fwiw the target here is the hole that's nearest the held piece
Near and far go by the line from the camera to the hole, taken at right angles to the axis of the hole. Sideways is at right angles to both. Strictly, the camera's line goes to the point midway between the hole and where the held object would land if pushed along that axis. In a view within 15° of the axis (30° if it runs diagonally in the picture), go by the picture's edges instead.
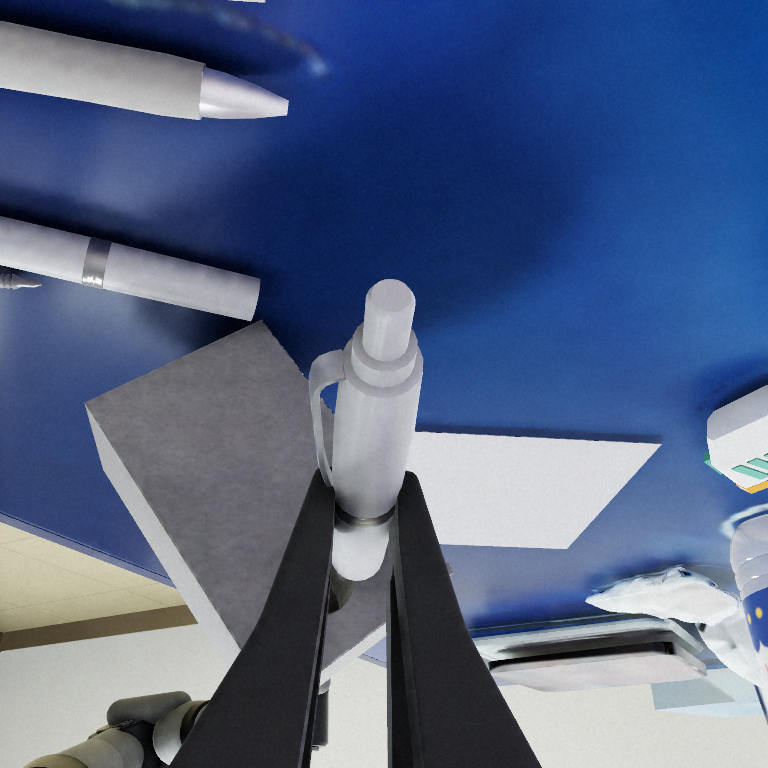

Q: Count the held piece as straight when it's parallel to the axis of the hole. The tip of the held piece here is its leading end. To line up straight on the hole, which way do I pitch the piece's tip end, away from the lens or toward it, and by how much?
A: Toward the lens, 6°
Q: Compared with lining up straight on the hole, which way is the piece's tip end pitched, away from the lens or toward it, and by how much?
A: Away from the lens, 6°
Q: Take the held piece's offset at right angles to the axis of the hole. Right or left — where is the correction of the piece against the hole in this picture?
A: Left
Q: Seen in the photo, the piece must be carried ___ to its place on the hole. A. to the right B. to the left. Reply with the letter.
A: B
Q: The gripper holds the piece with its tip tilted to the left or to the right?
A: The tip is tilted to the right.
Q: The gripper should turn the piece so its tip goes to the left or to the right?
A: So the tip goes to the left.
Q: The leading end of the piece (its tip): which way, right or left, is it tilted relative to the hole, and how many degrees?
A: Right, 6°
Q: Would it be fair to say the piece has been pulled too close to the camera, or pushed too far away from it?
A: pushed
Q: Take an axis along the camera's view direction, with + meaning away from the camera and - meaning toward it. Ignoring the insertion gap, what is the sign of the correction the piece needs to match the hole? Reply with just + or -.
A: -
